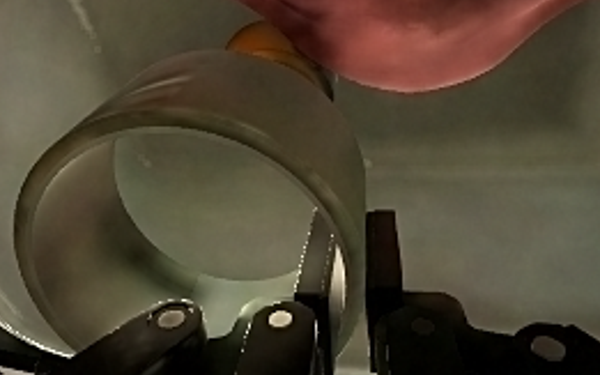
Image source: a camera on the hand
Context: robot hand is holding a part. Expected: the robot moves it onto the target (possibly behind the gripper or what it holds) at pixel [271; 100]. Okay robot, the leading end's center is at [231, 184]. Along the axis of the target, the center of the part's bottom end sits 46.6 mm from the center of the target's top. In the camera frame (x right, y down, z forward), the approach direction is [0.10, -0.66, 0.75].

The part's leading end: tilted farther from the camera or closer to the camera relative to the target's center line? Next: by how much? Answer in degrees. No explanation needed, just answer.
15 deg farther
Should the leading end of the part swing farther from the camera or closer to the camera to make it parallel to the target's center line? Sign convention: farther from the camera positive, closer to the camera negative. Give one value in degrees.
-15
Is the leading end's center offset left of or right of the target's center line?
Left
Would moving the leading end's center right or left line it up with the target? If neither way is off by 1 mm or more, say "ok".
Right
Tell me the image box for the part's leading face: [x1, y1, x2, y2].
[99, 48, 365, 291]
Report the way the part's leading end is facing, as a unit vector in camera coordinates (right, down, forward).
[0.08, -0.44, 0.90]
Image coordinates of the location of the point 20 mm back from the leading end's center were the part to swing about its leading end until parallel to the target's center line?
[215, 234]
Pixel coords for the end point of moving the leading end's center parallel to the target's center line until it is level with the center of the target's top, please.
[258, 96]
